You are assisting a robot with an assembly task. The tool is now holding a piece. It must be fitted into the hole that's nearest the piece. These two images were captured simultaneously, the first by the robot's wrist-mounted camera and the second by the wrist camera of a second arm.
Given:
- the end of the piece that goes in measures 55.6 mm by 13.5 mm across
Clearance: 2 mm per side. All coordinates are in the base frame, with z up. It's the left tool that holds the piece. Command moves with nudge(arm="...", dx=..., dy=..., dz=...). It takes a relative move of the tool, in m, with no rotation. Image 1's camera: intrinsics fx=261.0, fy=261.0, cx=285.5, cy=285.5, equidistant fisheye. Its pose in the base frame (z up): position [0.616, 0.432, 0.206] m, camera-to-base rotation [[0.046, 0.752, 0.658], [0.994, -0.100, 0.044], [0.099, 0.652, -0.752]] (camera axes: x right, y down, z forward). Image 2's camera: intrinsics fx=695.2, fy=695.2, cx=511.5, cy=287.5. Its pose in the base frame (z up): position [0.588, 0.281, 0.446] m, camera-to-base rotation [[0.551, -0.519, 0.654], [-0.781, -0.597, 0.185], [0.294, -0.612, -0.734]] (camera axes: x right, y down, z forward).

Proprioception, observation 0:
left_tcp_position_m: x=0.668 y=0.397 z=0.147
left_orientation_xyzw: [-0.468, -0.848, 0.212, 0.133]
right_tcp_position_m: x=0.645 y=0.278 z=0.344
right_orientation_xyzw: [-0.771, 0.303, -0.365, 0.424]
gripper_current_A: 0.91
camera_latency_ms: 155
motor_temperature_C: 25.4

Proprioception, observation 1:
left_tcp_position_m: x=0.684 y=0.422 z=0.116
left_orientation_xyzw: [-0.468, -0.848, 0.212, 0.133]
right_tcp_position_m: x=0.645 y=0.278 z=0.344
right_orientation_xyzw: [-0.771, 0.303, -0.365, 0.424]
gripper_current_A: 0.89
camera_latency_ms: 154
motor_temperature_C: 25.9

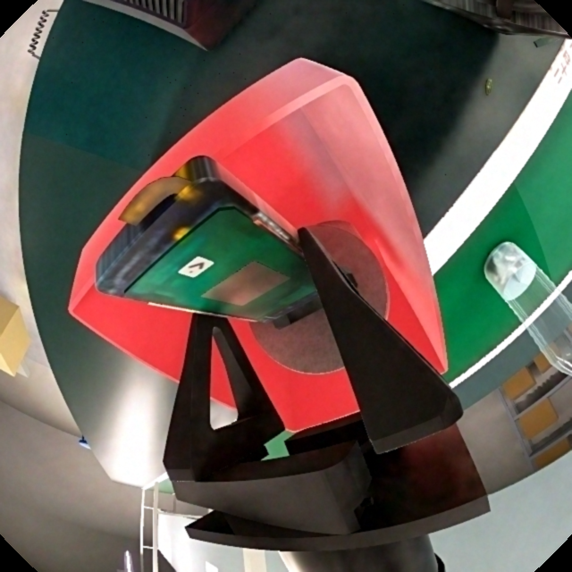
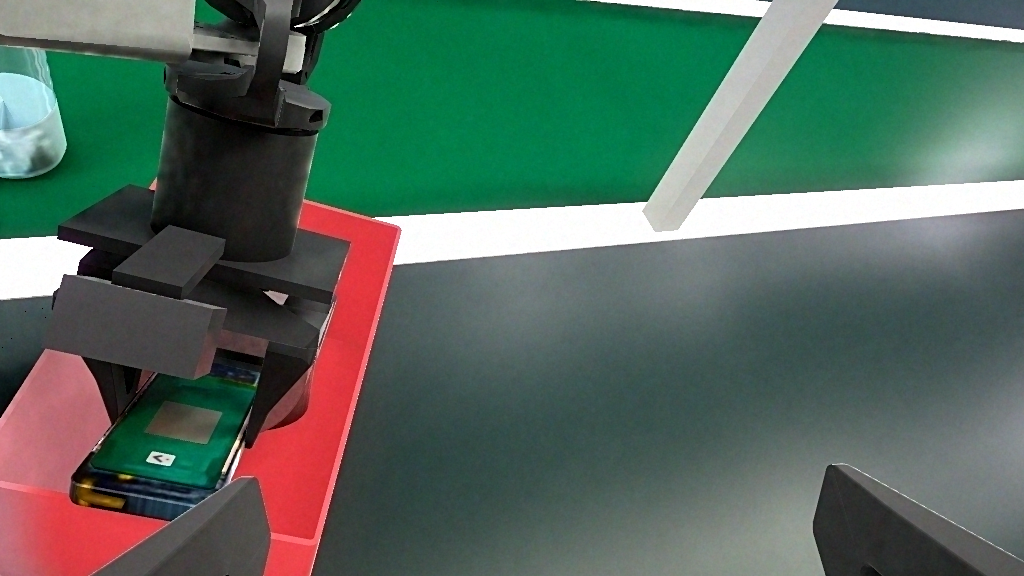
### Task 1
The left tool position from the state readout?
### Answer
x=0.684 y=0.422 z=0.116

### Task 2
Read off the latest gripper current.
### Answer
0.89 A
